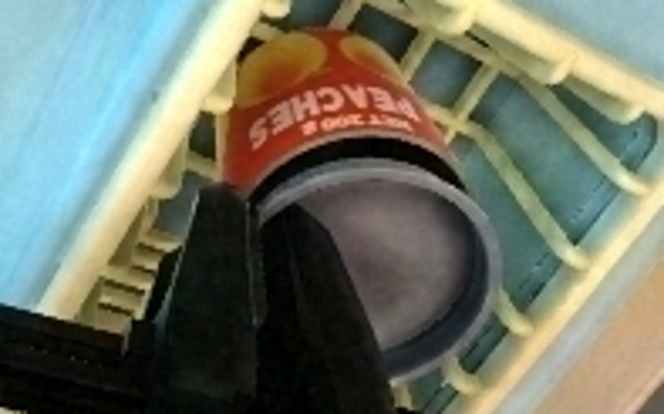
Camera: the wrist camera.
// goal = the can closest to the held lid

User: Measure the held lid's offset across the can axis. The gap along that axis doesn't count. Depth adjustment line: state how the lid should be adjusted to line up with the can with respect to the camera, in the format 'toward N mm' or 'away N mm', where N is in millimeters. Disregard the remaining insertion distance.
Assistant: toward 2.9 mm

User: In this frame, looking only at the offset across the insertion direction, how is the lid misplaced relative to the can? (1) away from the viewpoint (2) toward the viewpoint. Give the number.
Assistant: 1

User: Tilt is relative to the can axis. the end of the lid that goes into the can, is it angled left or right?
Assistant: right
